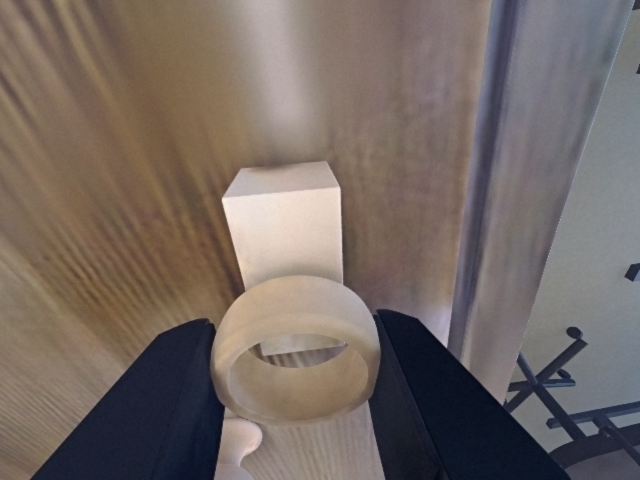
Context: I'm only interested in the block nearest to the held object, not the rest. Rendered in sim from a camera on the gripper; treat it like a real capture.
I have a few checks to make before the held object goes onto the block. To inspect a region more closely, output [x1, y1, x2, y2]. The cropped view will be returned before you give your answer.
[140, 100, 520, 480]
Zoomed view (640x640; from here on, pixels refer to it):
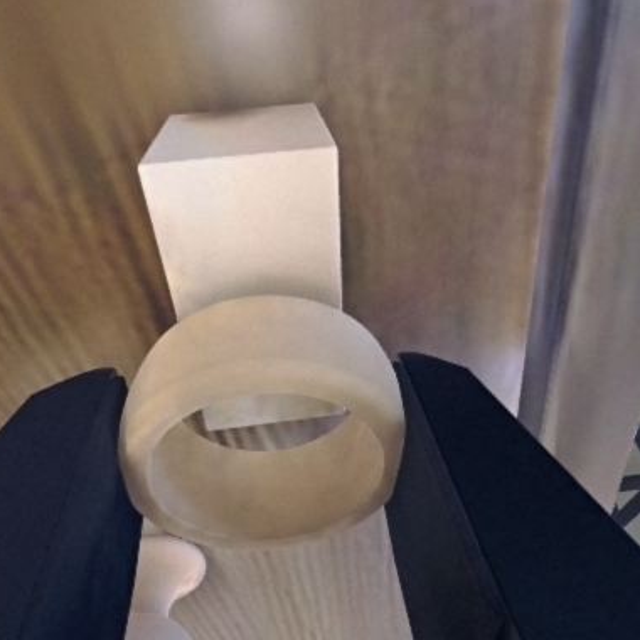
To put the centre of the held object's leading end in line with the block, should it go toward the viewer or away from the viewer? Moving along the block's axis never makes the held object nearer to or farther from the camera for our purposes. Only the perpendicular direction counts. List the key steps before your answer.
Leading end at (267, 389), block at (261, 314)
Gap along the axis ≈ 9.8 mm
Pushed straight on, it lands at (265, 348)
Its miss has a component of 33.5 px away from the viewer
Scale that way ≈ 4.18 px/mm
Offset = 33.5 / 4.18 = 8.0 mm
Final answer: toward
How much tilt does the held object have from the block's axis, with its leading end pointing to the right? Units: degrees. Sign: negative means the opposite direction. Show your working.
Leading end at (267, 389)
10 mm back along its center line: (267, 441)
If it were straight, that would be at (269, 441)
The difference has a component of 1.2 px to the left
At about 6.74 px/mm, that's 1.2 / 6.74 = 0.2 mm
Its rear end leans asin(0.2 / 10) = 1° that way, so its leading end points to the right
Final answer: 1
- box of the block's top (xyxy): [136, 146, 345, 432]
